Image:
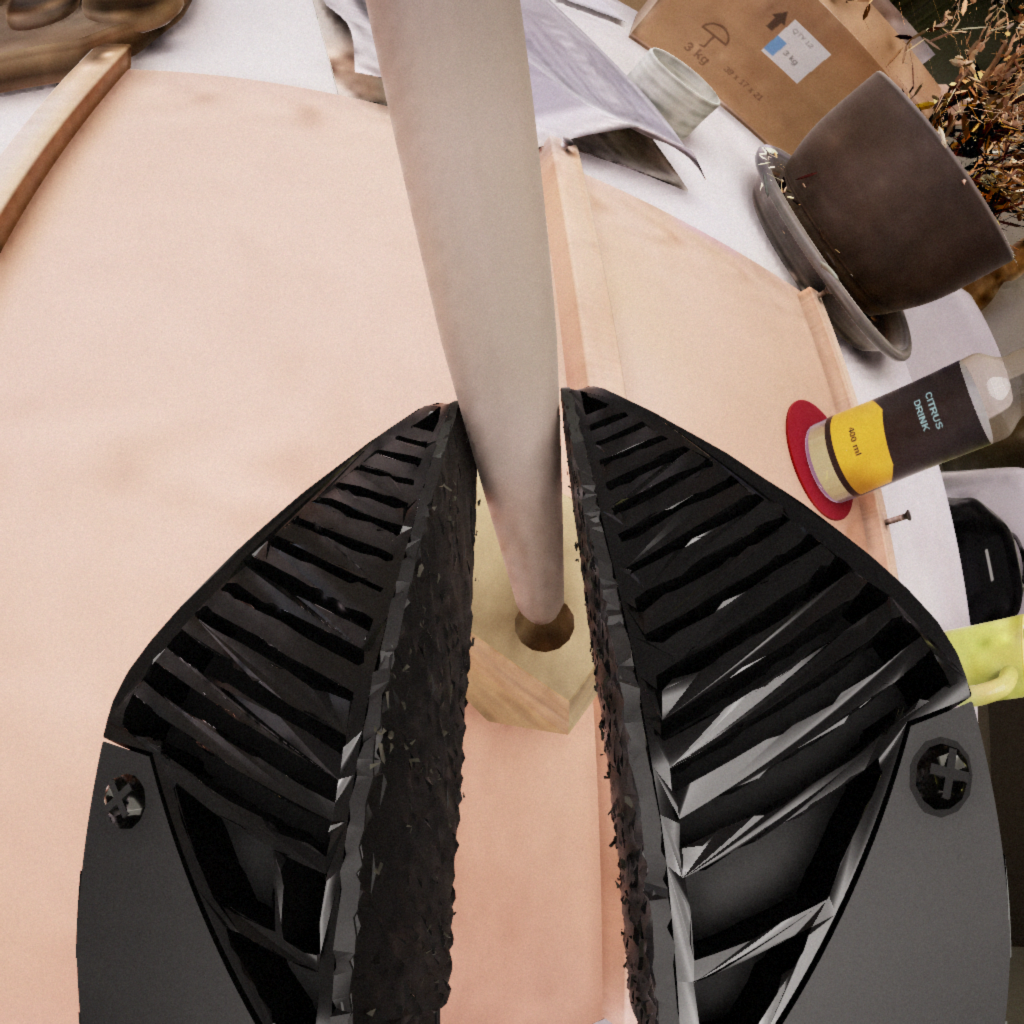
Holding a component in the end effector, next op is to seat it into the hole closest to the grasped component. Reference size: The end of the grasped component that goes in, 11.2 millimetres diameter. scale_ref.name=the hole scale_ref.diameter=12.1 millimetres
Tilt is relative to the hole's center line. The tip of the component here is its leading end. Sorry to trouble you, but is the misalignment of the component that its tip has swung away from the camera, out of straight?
No
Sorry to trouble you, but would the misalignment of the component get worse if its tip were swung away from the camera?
No
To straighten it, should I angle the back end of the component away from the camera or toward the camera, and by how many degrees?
Toward the camera, 8 degrees
